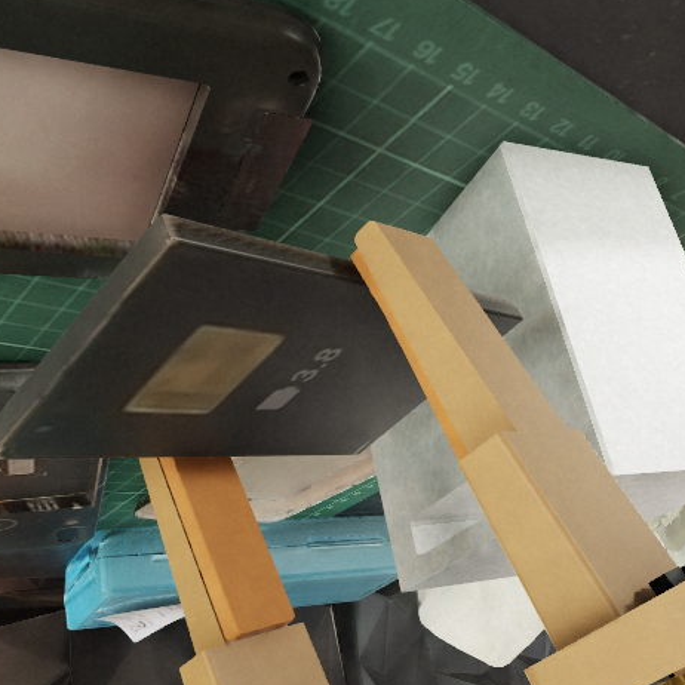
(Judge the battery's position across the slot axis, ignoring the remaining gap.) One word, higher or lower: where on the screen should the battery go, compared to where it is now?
lower
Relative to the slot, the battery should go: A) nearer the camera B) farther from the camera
B
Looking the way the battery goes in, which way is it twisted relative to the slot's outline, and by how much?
Counterclockwise, 9.1°
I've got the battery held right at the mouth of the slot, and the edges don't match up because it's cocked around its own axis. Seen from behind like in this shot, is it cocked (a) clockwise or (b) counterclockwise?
b
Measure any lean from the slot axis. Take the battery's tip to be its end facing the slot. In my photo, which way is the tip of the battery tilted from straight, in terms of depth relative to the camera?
Away from the camera
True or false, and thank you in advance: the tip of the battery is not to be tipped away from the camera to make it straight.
True
